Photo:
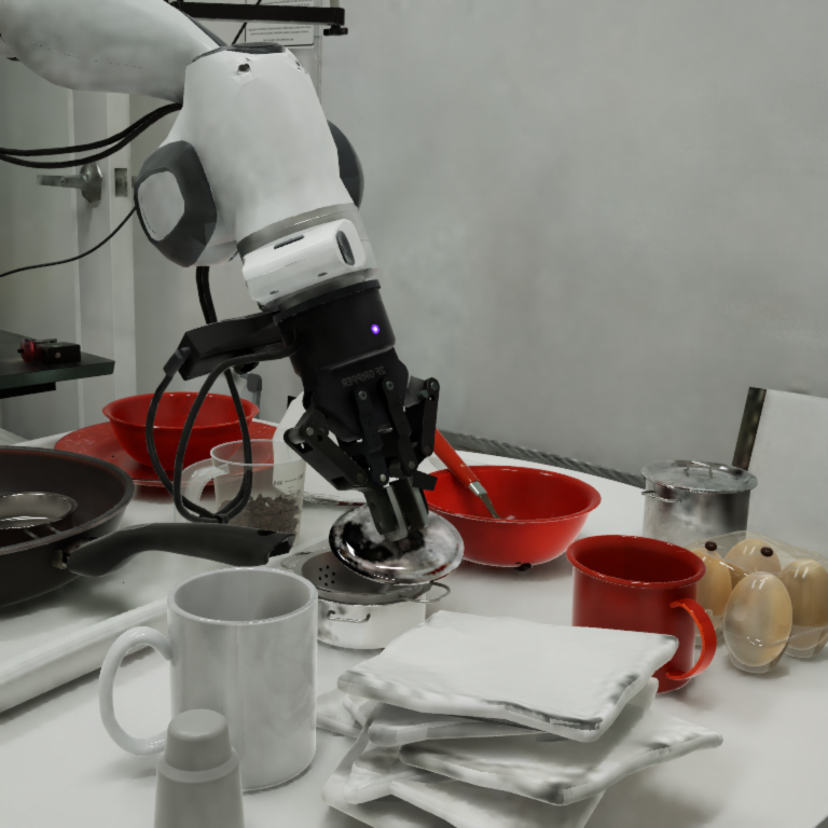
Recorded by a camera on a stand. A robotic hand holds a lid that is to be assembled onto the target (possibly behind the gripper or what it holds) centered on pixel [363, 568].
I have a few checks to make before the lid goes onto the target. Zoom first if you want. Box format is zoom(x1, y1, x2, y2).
zoom(260, 390, 620, 750)
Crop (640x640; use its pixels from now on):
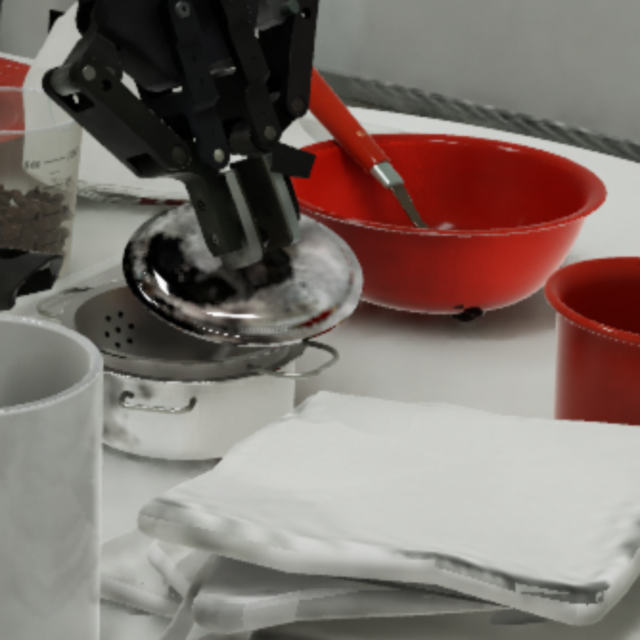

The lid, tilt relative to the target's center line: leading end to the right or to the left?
Left

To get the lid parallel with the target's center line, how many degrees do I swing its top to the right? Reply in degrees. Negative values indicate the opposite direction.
-4

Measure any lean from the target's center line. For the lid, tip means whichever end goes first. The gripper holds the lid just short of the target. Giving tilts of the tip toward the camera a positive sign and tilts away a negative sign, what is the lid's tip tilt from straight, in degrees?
-17°

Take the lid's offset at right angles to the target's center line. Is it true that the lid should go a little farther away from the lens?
Yes

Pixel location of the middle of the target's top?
[184, 316]

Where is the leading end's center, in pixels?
[243, 270]

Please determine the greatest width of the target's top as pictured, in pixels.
247

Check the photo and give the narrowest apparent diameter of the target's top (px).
89

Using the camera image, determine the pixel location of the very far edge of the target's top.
[187, 273]

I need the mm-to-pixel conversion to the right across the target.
2.5

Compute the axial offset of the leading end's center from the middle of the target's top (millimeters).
22

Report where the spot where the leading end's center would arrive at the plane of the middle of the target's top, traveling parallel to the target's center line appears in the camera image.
[241, 322]
